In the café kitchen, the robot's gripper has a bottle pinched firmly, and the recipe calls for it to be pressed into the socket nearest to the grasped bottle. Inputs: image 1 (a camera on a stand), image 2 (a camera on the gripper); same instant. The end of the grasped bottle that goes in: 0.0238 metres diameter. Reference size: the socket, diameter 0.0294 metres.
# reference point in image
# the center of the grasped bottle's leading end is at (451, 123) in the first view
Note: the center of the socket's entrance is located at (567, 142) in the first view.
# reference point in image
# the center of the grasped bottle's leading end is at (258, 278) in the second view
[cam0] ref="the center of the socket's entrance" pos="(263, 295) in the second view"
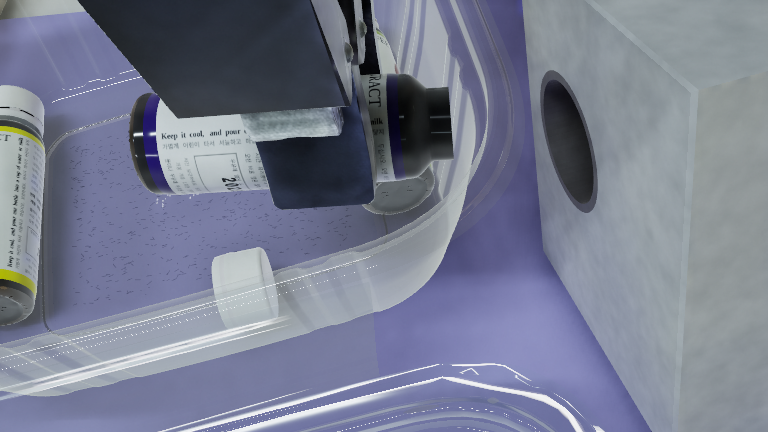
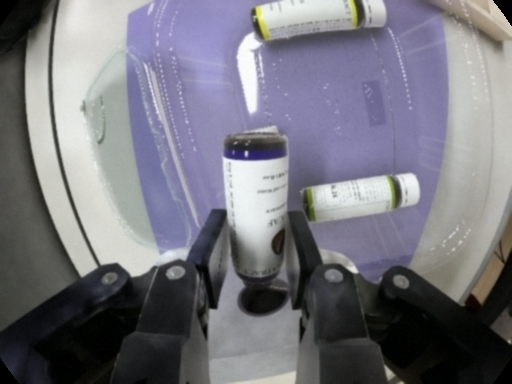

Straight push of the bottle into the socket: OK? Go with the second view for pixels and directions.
No. Tilt the bottle's back end 13° to the left and 7° away from the viewer, pivoting on its leading end. Move the bottle 12.0 mm away from the viewer. Then guide it straight in.
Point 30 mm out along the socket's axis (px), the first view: (441, 177)
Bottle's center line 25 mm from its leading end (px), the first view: (339, 131)
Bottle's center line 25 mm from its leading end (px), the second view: (257, 239)
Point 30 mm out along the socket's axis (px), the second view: (249, 259)
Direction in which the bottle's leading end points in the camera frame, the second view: [0.02, 0.92, 0.39]
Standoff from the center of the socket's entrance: 25.3 mm
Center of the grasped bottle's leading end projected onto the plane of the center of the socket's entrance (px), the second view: (269, 308)
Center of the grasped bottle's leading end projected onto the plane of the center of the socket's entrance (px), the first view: (561, 93)
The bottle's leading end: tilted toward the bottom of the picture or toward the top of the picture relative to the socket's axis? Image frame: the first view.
Down
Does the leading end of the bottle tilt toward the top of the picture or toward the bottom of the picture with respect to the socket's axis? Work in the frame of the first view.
Down
